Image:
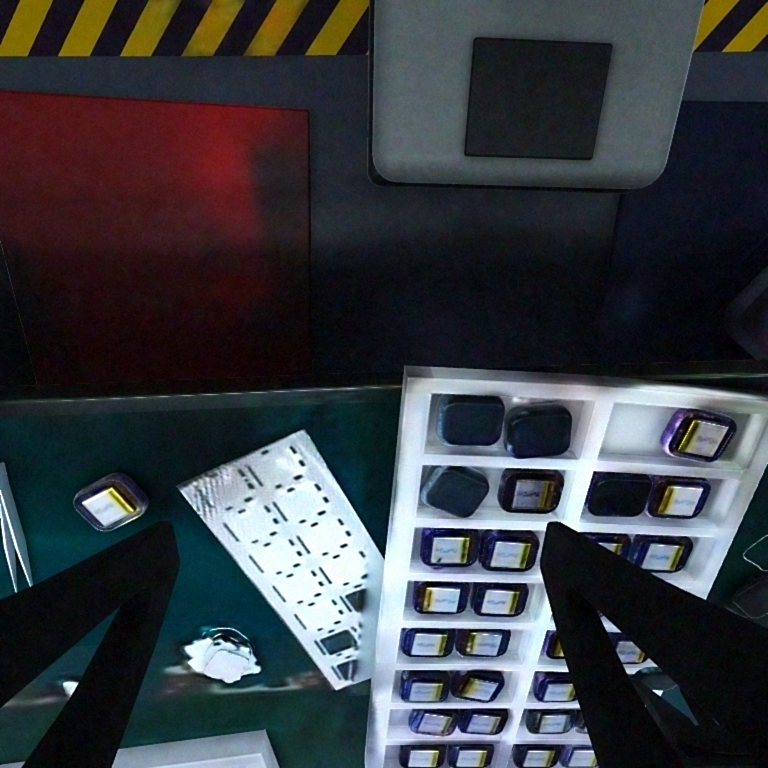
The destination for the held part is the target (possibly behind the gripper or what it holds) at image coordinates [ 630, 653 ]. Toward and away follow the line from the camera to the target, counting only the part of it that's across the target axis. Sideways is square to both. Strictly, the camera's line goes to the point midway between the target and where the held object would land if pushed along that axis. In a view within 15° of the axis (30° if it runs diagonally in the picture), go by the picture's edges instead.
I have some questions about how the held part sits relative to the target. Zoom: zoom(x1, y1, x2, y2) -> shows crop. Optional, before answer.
zoom(570, 570, 710, 710)
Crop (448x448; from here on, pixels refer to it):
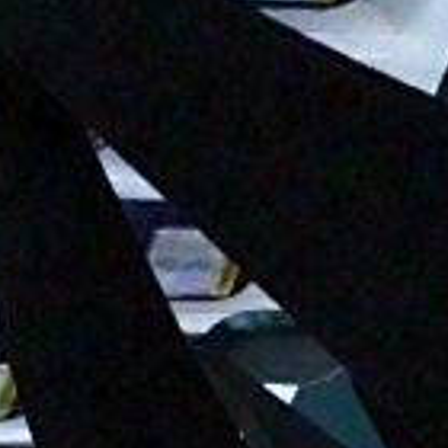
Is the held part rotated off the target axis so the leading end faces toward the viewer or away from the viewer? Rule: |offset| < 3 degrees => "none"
toward
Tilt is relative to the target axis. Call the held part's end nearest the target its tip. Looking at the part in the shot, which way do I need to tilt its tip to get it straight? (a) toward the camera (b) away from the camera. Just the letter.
b
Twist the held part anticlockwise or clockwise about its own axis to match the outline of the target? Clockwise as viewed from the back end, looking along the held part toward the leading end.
anticlockwise
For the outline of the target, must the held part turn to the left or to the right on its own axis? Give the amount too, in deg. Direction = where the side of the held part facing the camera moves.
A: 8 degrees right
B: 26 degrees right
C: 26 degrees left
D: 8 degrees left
D
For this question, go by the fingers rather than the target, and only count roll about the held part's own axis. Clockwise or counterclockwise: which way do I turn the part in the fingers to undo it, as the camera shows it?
counterclockwise
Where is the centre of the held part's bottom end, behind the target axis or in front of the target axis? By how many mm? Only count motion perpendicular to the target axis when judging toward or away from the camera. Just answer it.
2.6 mm in front
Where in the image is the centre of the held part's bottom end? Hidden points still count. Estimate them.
[275, 342]
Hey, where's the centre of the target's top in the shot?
[193, 266]
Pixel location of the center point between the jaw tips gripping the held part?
[274, 361]
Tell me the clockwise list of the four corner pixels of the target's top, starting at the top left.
[155, 233], [255, 232], [230, 298], [132, 299]
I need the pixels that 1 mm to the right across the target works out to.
3.6
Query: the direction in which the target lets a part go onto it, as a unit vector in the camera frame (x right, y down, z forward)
[-0.04, -0.38, 0.92]
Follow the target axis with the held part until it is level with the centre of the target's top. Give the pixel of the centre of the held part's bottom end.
[218, 248]
